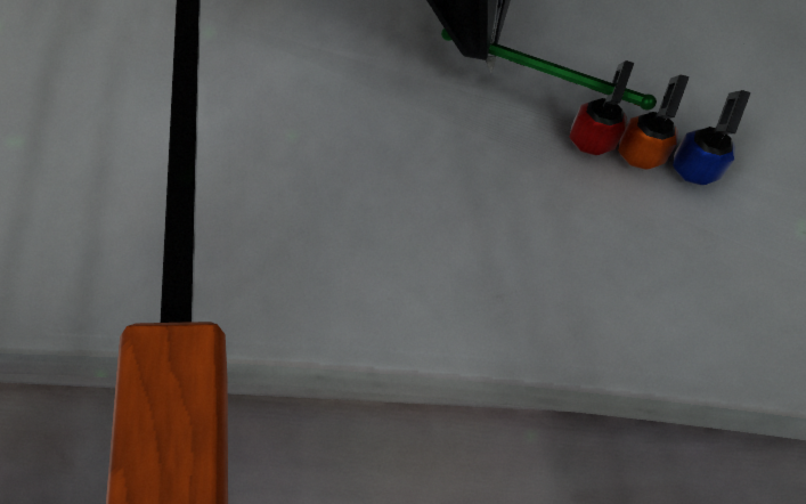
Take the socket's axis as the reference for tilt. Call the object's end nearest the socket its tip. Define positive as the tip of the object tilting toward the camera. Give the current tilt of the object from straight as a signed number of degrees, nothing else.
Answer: 13
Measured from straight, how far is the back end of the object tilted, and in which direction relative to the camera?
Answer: 13°, away from the camera
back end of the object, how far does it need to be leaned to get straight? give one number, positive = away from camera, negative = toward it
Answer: -13°
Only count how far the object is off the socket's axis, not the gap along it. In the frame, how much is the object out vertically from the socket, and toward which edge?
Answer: 3.8 mm, toward the bottom edge
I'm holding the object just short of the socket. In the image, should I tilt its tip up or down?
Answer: Up
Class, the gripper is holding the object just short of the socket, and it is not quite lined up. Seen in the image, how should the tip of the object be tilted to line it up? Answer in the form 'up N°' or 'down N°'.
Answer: up 4°
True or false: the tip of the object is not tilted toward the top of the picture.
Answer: True
